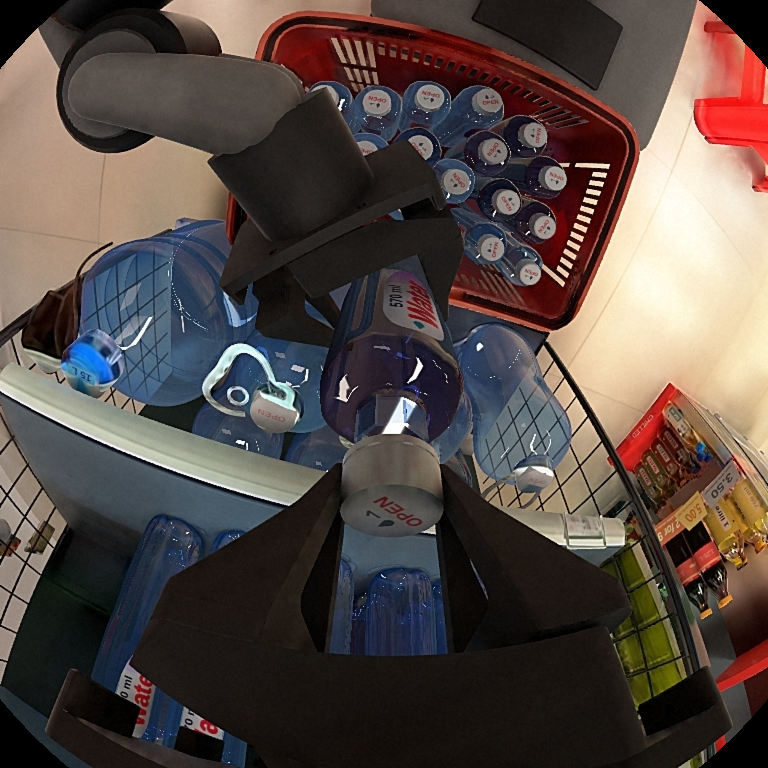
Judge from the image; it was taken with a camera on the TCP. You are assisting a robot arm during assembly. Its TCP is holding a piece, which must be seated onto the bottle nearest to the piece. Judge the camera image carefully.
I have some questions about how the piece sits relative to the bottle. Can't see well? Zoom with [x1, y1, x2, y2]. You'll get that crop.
[330, 400, 470, 540]
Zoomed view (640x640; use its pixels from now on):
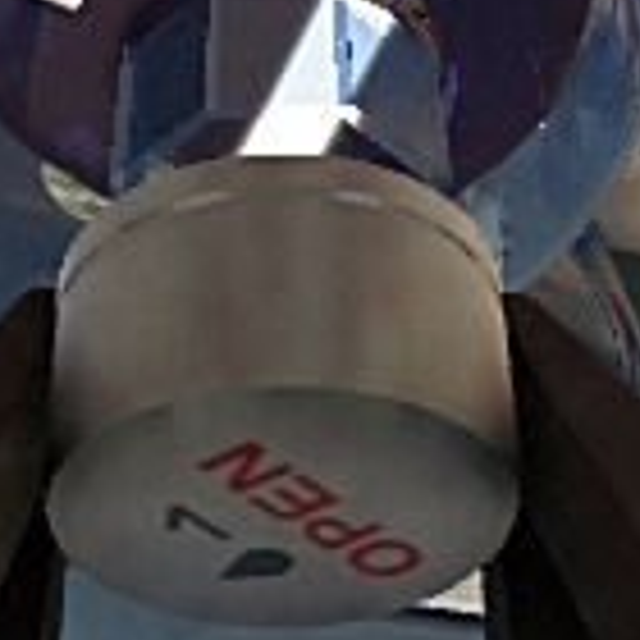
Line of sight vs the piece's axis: 50 degrees
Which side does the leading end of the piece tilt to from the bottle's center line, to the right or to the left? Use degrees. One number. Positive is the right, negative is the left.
0
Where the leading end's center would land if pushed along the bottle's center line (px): (278, 248)
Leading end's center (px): (279, 302)
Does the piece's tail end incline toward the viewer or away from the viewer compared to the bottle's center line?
Away
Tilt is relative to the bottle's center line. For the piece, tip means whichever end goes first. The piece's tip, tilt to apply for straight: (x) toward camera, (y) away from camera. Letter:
y
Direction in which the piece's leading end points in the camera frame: [0.00, -0.60, 0.80]
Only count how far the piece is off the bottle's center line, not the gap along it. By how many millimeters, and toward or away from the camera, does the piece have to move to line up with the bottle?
2.0 mm toward the camera.
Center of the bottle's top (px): (280, 230)
